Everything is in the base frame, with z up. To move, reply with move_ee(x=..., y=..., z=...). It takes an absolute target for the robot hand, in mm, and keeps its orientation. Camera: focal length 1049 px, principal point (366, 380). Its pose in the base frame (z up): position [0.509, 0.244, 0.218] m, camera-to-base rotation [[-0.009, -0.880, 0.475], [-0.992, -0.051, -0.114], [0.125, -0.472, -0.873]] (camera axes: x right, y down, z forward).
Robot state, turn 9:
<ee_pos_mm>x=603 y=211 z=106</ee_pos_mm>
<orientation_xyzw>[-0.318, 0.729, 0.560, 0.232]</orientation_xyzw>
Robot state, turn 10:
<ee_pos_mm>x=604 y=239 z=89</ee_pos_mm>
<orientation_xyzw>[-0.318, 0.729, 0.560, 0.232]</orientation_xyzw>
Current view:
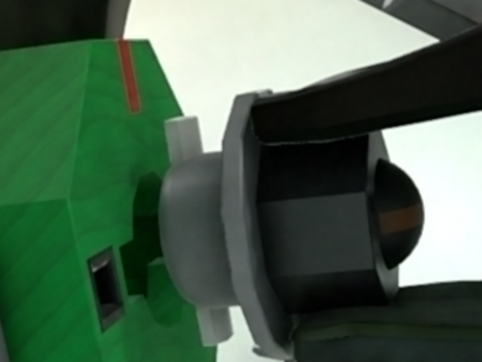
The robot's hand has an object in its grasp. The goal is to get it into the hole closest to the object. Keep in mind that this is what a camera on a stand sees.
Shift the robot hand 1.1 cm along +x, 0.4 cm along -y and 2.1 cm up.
move_ee(x=615, y=235, z=110)

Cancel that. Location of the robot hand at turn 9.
x=603 y=211 z=106

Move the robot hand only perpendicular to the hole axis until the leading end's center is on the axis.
move_ee(x=605, y=238, z=84)

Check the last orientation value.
[-0.318, 0.729, 0.560, 0.232]
